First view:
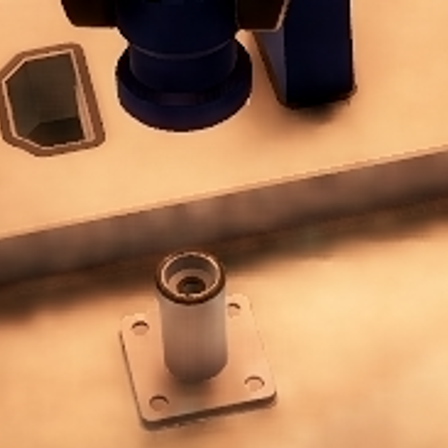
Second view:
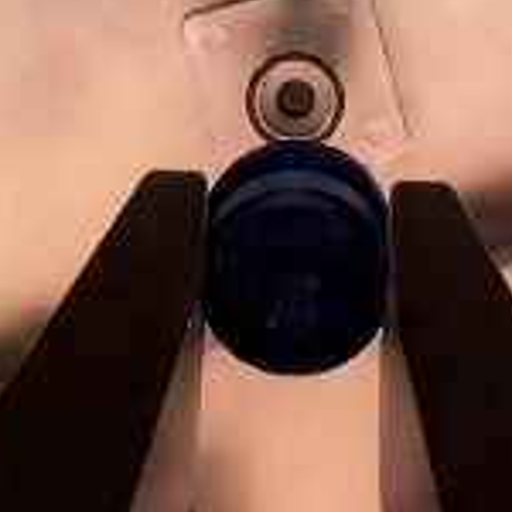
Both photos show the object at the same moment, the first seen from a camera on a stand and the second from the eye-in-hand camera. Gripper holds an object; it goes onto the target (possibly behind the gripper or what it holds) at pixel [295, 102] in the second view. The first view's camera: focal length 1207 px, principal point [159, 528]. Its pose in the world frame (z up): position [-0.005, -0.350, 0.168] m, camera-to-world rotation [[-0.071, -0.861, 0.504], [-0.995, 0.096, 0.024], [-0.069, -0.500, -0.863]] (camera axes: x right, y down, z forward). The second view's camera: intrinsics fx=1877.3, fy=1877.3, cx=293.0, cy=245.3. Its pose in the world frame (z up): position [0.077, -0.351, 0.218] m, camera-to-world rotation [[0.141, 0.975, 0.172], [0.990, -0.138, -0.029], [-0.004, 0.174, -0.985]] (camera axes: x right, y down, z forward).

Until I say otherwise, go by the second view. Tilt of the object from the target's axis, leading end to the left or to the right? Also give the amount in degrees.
0°
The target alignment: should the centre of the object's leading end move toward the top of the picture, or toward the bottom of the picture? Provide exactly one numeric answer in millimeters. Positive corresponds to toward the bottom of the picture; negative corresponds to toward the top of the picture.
-8
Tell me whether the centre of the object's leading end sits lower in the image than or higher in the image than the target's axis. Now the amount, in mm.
8 mm lower
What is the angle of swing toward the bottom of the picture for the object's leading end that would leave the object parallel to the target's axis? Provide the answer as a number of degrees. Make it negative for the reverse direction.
4
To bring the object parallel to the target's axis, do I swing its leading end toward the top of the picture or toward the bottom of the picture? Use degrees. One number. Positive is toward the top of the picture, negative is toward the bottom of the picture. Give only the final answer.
-4
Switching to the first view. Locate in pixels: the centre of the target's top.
[190, 274]
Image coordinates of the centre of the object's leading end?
[184, 91]
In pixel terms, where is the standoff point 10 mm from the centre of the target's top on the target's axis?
[186, 213]
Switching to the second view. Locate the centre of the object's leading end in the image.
[296, 233]
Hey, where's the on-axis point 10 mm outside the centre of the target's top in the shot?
[294, 114]
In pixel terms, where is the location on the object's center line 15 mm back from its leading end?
[294, 285]
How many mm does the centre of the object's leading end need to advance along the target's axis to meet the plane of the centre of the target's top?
20 mm
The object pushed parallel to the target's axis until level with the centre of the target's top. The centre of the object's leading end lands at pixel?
[297, 193]
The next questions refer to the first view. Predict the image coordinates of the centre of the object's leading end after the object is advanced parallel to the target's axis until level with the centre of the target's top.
[192, 225]
